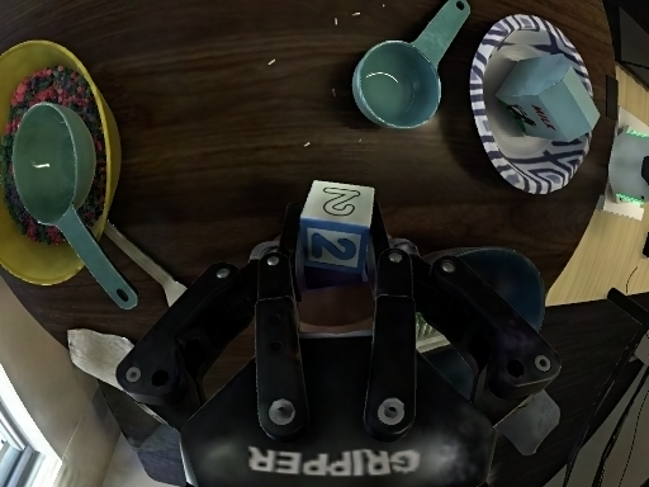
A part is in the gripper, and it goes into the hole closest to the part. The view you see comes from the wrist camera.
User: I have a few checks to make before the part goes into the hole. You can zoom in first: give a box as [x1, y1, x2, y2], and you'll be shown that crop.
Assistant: [280, 200, 410, 330]
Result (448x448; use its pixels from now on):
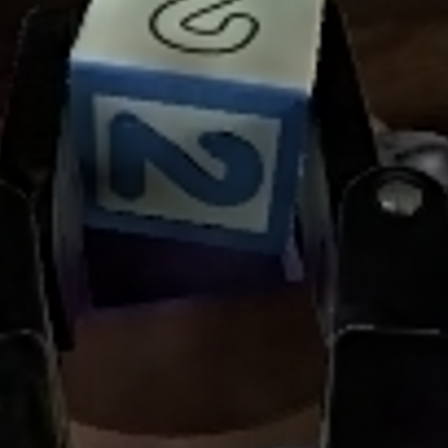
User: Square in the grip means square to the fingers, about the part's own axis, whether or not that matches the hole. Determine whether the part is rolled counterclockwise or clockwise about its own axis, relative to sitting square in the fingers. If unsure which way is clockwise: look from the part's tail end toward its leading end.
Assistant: Clockwise
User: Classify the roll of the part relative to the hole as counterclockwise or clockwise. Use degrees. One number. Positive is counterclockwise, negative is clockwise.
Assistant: -19
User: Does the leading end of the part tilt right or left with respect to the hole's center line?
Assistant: Left
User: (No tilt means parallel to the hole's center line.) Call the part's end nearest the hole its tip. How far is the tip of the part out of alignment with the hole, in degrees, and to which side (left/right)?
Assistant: 4 degrees, left
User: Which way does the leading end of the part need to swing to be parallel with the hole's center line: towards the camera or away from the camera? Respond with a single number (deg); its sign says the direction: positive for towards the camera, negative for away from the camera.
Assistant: 2
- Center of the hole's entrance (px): (181, 214)
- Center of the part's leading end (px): (196, 165)
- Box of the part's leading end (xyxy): [74, 84, 305, 258]
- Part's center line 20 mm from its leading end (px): (202, 62)
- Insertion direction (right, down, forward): [0.06, 0.73, 0.68]
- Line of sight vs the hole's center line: 43°
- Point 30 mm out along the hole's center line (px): (172, 64)
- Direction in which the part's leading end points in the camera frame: [-0.01, 0.71, 0.70]
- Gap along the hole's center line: 11 mm
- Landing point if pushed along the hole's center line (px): (199, 214)
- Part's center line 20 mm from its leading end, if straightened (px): (192, 59)
